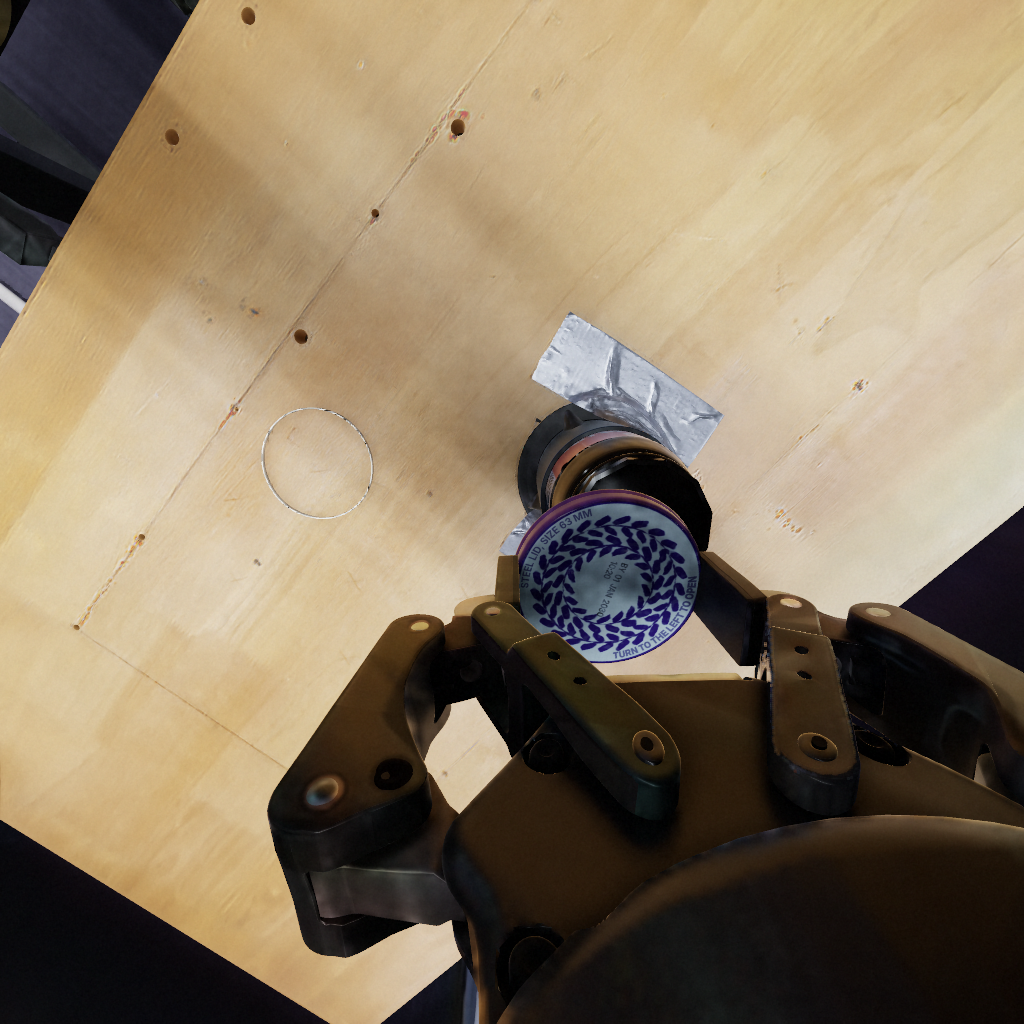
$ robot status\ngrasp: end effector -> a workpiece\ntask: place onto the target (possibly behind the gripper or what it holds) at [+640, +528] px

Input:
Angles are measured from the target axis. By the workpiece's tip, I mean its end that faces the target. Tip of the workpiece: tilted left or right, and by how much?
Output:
Left by 2°

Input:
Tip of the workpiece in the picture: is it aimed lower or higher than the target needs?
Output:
higher

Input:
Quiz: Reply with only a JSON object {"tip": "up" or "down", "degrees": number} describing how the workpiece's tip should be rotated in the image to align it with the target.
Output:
{"tip": "down", "degrees": 7}

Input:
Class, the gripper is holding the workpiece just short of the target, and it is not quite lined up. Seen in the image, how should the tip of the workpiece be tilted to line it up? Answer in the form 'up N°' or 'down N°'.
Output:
down 7°

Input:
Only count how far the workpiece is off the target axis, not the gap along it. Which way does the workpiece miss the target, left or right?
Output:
left

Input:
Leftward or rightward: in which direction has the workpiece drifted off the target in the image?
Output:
Leftward

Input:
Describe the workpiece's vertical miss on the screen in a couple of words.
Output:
Too far down
